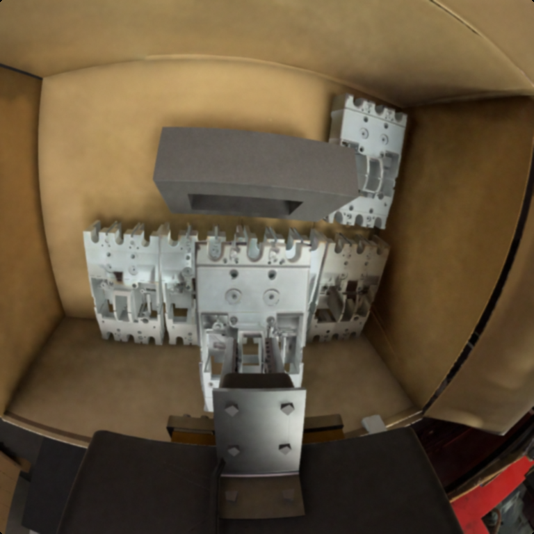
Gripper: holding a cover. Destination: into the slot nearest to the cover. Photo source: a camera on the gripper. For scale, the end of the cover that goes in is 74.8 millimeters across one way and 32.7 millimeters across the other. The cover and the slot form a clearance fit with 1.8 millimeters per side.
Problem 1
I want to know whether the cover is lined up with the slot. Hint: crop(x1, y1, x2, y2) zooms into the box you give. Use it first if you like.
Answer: crop(100, 160, 380, 440)
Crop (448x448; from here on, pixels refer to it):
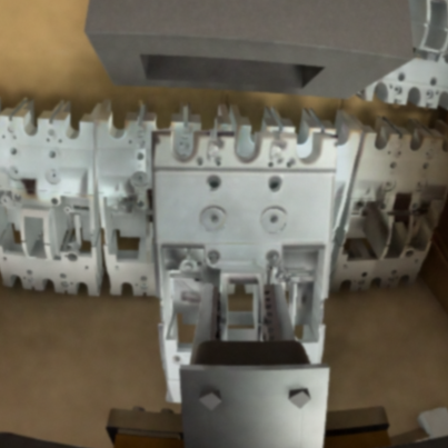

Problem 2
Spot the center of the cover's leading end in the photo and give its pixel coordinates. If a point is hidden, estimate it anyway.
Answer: (244, 131)

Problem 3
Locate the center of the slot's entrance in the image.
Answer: (229, 72)

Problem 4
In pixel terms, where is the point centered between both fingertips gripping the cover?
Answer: (242, 306)

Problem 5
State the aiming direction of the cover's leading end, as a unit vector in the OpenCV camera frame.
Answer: [0.03, -0.99, -0.13]

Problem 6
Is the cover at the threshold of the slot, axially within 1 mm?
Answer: no

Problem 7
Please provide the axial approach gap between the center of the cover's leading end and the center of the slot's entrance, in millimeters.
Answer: 27

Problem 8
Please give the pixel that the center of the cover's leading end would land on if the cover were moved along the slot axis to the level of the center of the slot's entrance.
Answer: (245, 70)

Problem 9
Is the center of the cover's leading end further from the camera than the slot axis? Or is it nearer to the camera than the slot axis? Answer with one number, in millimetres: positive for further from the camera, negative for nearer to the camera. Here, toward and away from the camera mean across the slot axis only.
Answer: -3

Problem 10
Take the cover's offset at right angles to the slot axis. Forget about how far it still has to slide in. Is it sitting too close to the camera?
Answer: Yes

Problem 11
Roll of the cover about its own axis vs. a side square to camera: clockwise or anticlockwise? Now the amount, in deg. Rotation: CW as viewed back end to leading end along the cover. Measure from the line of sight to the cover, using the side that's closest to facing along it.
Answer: 1.3 degrees clockwise

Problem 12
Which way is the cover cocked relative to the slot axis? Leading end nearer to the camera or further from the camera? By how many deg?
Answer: 11.9 degrees nearer

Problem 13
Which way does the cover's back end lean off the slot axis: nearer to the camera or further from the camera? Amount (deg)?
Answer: 11.9 degrees further

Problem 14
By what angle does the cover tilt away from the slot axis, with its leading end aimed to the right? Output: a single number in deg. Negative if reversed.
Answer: -0.2

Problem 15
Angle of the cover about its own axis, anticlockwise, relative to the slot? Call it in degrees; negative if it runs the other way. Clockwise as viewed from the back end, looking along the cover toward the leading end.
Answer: 7.0

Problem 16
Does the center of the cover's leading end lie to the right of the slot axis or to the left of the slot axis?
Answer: right

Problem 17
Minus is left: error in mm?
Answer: 7 mm
